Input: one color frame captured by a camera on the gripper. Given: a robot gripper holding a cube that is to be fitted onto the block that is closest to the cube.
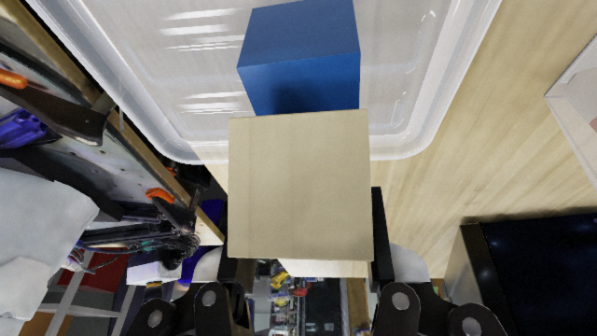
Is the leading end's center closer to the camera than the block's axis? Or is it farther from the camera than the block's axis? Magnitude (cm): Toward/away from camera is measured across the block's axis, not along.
closer, 0.1 cm
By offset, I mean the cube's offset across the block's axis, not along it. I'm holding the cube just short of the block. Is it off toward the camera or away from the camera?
It's off toward the camera.
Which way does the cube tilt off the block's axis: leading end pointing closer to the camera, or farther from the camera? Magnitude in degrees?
closer, 28 degrees
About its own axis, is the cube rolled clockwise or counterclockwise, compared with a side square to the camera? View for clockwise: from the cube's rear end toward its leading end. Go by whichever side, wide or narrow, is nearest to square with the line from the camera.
counterclockwise
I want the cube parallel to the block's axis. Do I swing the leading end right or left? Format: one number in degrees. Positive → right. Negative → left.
+3
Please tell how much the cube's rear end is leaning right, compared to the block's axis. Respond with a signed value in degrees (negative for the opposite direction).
+3
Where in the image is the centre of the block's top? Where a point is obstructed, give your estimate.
x=305, y=107
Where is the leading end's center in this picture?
x=305, y=129
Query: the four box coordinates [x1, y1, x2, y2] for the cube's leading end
[227, 107, 368, 143]
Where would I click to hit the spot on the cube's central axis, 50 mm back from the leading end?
x=307, y=243
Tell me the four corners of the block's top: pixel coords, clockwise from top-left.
x=234, y=67, x=361, y=51, x=358, y=137, x=267, y=144
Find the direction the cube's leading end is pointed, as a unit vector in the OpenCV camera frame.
[-0.02, -1.00, 0.10]
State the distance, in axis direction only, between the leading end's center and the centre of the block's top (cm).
1.6 cm
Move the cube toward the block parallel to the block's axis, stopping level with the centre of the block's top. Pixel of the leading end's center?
x=306, y=105
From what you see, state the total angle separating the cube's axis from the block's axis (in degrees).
28 degrees
